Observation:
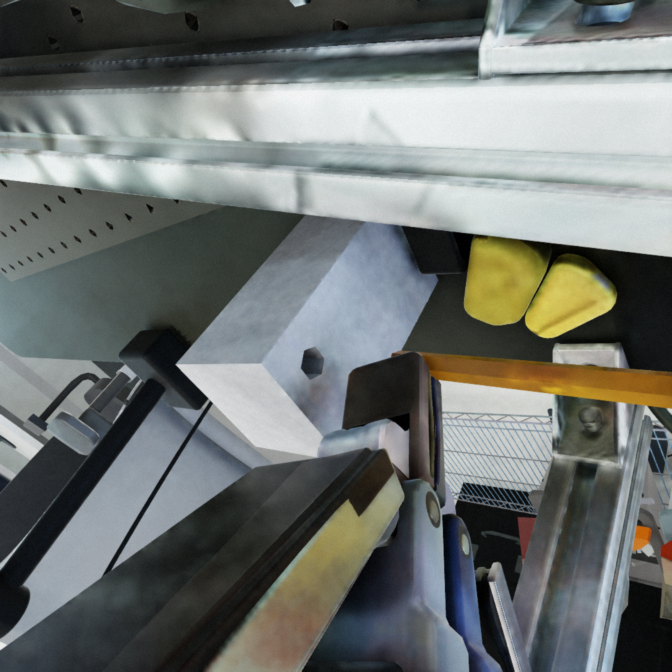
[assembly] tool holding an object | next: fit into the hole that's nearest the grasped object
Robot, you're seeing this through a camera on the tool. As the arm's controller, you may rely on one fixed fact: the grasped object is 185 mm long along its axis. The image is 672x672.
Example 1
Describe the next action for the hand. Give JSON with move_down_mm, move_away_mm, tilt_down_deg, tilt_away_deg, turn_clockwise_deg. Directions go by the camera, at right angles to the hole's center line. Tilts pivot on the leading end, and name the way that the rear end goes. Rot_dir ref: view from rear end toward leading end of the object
{"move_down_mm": 0.0, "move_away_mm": -4.7, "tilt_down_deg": -5, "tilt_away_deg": 3, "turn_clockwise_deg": 0}
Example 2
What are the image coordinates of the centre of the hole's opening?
x=312, y=363
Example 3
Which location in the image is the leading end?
x=395, y=362
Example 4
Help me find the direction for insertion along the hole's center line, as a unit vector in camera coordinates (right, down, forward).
[-0.74, 0.05, 0.68]
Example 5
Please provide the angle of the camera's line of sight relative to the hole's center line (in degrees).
45
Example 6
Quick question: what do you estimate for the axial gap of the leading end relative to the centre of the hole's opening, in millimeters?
29
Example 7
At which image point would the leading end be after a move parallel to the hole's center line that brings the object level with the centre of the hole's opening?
x=323, y=363
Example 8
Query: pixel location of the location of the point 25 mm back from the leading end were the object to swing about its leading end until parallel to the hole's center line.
x=476, y=361
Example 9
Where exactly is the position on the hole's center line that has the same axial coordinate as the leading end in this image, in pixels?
x=385, y=362
